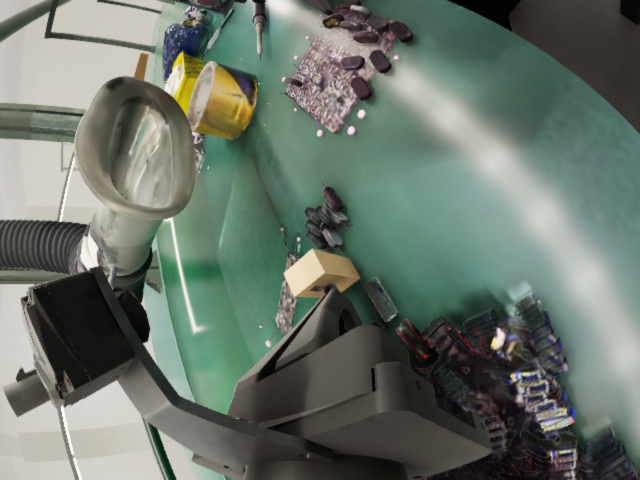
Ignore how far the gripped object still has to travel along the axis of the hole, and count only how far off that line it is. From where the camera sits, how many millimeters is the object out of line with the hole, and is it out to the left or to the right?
6.3 mm, to the right
